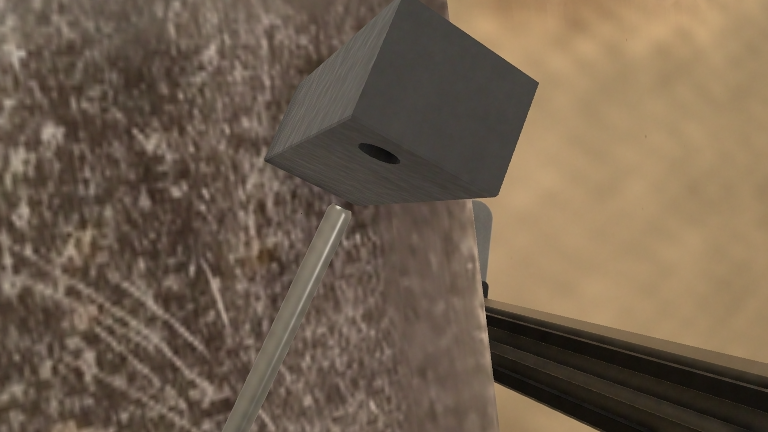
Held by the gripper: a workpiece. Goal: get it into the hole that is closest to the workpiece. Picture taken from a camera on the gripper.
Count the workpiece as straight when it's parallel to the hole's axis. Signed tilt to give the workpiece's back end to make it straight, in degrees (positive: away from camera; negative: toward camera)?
-13°
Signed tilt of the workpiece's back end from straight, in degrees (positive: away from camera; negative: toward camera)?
+13°
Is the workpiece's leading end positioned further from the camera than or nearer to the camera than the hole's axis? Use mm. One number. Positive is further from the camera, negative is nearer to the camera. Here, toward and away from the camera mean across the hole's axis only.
+2.8
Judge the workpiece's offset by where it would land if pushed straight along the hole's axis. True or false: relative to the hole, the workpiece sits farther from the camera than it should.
True
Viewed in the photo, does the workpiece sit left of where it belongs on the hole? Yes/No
Yes
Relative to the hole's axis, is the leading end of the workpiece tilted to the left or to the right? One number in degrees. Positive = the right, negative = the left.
+3
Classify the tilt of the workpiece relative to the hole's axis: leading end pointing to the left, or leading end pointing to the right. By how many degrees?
Right, 3°
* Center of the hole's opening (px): x=378, y=153
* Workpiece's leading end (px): x=342, y=207
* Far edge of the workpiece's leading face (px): x=342, y=206
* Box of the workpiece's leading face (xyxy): [330, 201, 353, 212]
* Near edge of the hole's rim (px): x=381, y=147
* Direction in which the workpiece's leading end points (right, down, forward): [0.43, -0.90, -0.05]
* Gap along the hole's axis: 11.0 mm
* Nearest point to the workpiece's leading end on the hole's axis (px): x=355, y=210
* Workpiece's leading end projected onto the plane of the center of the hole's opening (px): x=365, y=152
